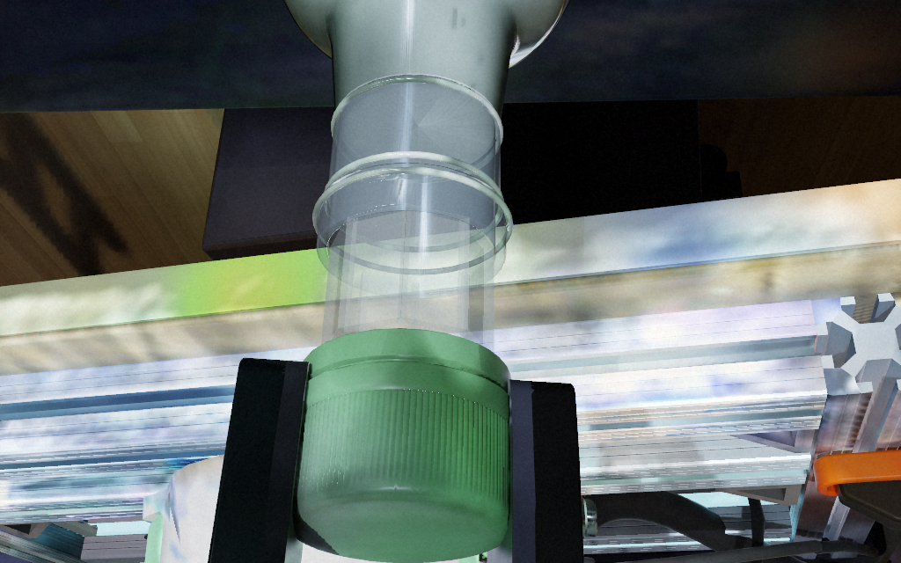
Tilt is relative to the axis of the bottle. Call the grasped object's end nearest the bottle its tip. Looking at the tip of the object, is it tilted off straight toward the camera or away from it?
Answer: Away
